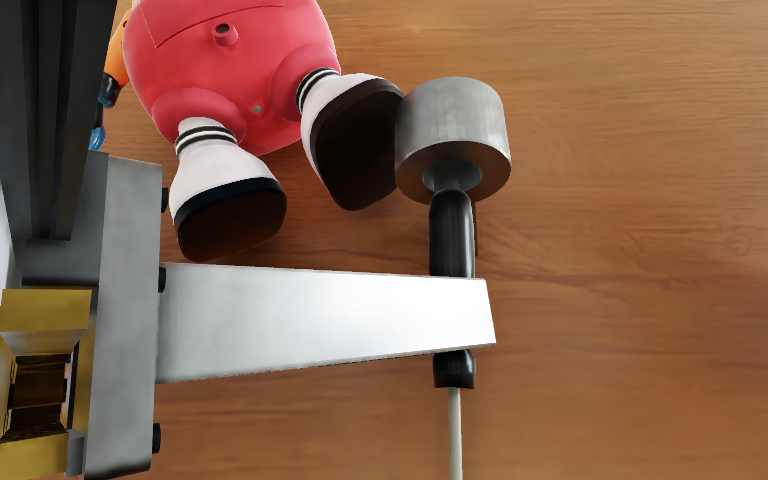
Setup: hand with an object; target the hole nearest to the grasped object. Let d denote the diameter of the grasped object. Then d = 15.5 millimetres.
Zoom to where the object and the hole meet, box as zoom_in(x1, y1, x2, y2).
zoom_in(360, 130, 530, 300)
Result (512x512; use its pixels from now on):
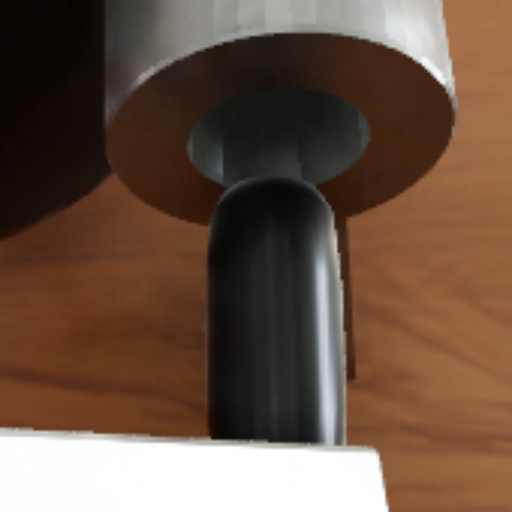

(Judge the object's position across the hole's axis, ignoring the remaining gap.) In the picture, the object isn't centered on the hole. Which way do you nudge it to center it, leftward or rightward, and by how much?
Rightward, 1.2 mm

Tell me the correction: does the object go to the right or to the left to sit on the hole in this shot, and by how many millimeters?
To the right, 1.2 millimeters

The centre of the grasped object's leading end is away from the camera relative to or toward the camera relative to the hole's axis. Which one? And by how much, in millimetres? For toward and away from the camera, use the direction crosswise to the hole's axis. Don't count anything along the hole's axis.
Away, 9.7 mm

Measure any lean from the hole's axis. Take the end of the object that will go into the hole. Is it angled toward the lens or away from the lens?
Toward the lens

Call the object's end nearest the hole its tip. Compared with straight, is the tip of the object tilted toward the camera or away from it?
The tip is tilted 2° toward the camera.

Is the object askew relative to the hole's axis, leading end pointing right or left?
Right

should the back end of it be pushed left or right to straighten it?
right

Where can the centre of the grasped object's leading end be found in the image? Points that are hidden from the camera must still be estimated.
(270, 192)

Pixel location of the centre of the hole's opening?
(277, 143)

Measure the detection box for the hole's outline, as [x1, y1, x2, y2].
[186, 87, 369, 192]

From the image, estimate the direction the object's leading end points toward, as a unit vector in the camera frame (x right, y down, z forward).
[0.04, -0.91, 0.40]

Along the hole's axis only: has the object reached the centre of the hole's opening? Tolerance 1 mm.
Yes

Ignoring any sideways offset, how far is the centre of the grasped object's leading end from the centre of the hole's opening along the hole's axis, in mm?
0.2 mm

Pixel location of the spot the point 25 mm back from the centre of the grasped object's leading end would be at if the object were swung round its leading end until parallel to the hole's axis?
(283, 385)

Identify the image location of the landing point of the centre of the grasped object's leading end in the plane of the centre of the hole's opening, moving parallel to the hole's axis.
(270, 191)

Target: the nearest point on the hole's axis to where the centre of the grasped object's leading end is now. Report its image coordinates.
(277, 145)
